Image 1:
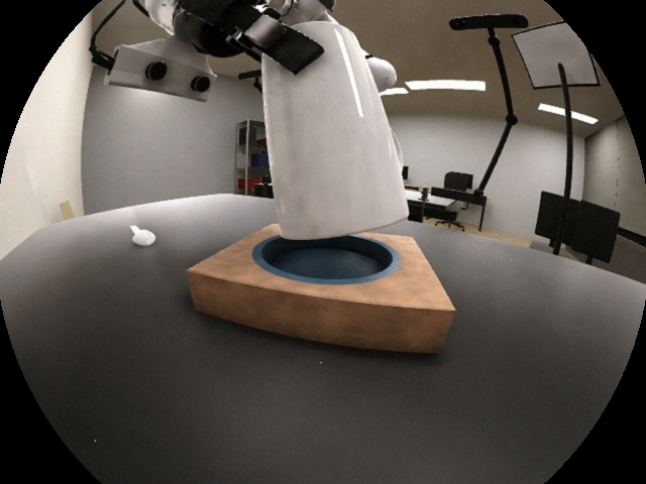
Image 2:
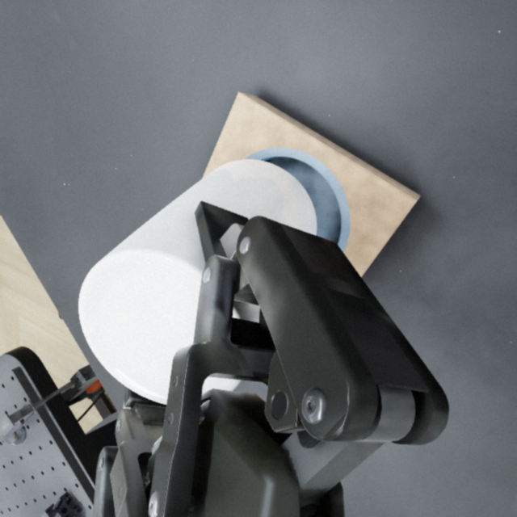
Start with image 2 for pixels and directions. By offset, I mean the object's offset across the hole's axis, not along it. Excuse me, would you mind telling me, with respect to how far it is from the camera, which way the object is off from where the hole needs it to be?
Too far from the camera
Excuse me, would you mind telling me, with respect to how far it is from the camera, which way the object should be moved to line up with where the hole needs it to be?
Nearer the camera
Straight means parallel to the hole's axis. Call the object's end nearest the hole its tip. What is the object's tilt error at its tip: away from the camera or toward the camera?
The tip is off by 7° away from the camera.
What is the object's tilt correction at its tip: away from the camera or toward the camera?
The tip needs 7° toward the camera.
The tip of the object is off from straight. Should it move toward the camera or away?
toward
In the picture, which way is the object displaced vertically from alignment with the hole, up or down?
Up
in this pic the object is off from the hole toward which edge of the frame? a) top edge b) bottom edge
a
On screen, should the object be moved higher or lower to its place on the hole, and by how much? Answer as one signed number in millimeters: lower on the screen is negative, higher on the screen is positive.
-5 mm
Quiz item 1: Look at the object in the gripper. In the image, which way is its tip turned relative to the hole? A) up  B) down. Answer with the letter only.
A
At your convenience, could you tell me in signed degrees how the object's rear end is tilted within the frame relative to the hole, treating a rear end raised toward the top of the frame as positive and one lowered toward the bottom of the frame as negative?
-12°
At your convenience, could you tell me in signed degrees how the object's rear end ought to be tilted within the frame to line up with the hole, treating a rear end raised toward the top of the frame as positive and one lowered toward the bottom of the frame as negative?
+12°
